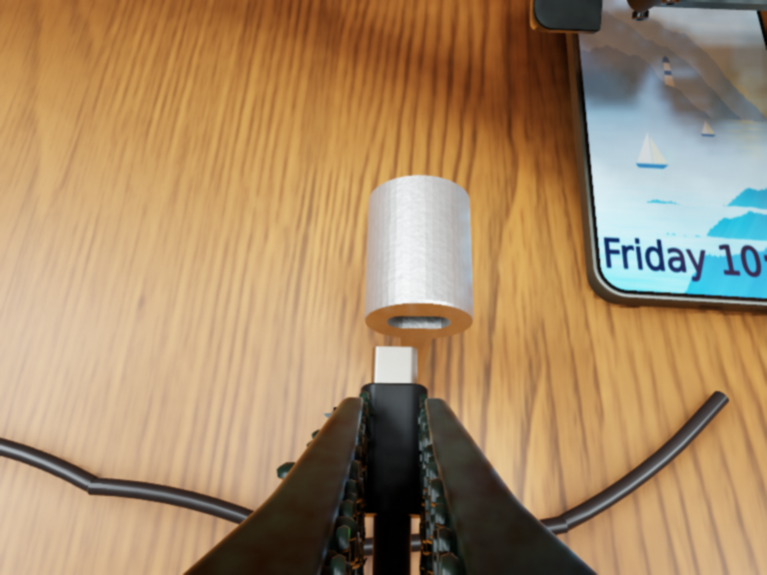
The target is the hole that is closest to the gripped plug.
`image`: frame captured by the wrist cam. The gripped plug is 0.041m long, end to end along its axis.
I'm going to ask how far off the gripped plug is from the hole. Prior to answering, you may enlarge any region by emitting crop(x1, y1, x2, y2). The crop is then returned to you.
crop(100, 105, 570, 575)
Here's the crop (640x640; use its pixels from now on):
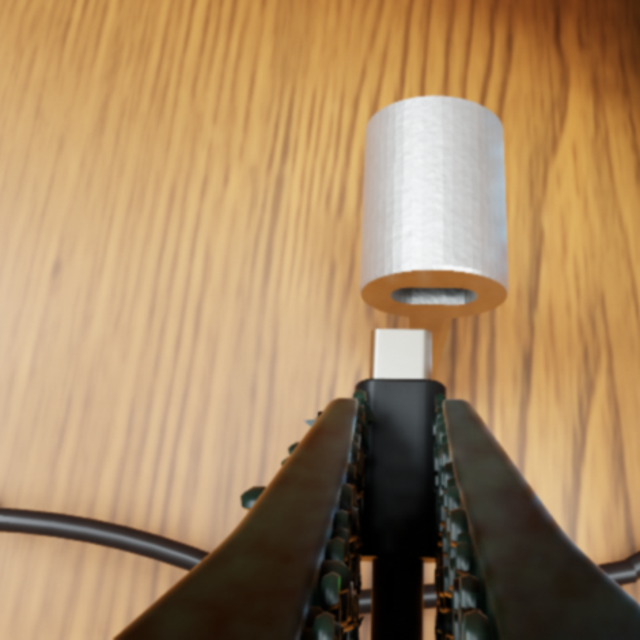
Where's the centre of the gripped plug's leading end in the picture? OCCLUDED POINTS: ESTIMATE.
[401, 332]
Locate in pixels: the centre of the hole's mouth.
[433, 296]
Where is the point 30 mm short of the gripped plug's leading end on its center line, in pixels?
[397, 568]
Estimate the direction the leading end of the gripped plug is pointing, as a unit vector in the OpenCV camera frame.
[0.02, -0.89, 0.46]
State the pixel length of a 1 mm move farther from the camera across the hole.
2.3
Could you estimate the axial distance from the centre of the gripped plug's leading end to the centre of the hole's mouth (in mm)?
7.8 mm
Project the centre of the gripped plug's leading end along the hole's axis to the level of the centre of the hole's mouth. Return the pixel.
[402, 278]
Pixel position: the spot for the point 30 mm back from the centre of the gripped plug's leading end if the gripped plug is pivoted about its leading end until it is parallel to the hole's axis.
[397, 570]
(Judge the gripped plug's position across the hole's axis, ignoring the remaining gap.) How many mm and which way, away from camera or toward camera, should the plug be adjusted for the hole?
7.3 mm away from the camera.
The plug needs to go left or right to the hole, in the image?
Right
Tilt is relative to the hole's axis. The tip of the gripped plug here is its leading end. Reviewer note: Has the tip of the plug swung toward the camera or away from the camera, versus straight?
The tip has swung 4.3° away from the camera.
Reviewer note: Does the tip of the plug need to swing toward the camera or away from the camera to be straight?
The tip needs to swing 4.3° toward the camera.
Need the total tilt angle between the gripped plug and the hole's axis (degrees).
4.3 degrees
